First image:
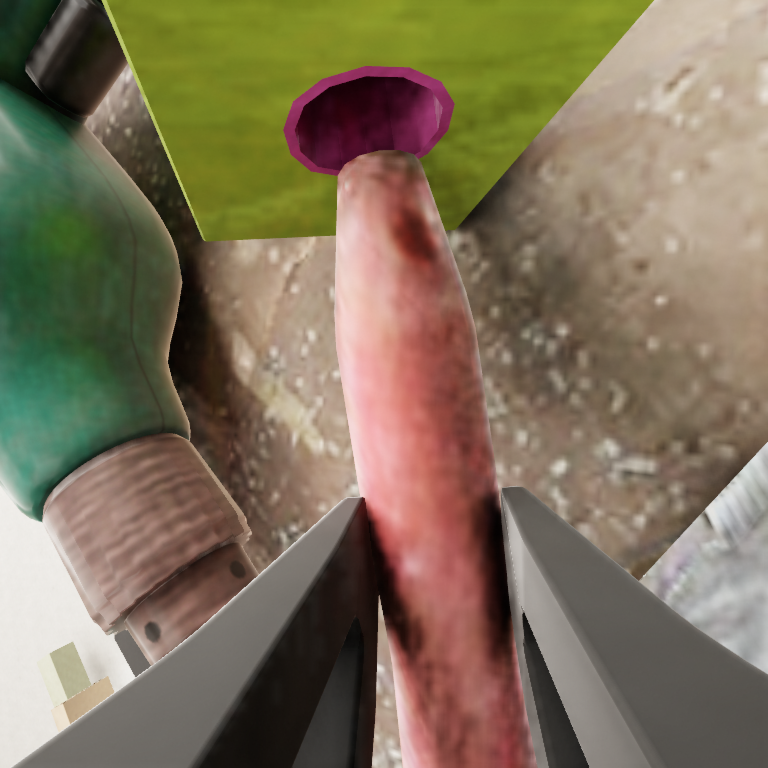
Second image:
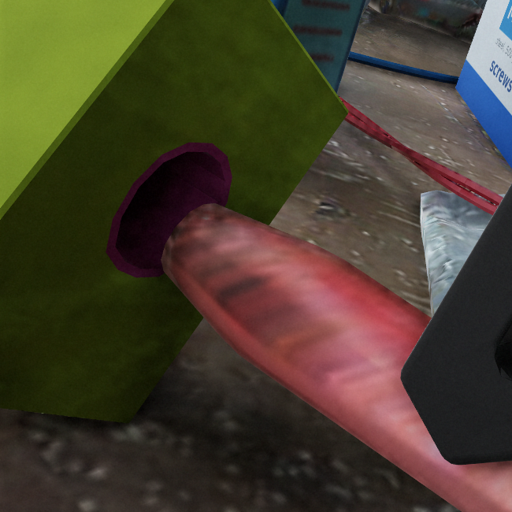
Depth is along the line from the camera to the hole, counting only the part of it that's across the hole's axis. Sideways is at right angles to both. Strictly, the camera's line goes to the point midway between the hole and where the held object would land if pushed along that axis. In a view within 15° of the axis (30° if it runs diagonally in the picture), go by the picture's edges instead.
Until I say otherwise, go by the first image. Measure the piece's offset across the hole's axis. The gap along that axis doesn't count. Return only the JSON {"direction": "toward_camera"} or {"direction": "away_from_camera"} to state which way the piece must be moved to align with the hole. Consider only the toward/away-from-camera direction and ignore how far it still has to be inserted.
{"direction": "toward_camera"}
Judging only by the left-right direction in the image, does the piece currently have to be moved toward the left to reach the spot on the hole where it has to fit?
Yes
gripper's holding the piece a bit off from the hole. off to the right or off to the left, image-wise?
to the right
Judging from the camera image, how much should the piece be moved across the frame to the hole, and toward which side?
1 mm toward the left
